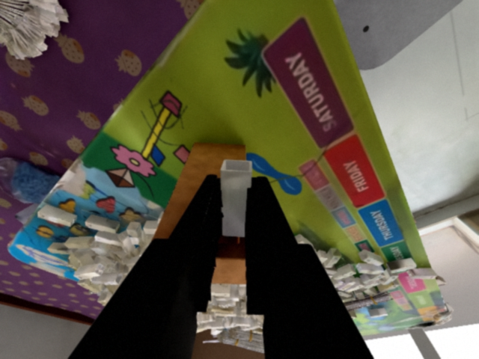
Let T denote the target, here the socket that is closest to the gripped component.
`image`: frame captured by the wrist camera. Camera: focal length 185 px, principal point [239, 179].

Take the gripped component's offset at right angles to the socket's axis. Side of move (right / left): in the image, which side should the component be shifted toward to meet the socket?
Left
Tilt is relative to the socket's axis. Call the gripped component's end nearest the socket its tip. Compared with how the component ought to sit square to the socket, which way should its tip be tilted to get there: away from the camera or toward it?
Away from the camera
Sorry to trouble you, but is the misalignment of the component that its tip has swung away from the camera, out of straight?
No
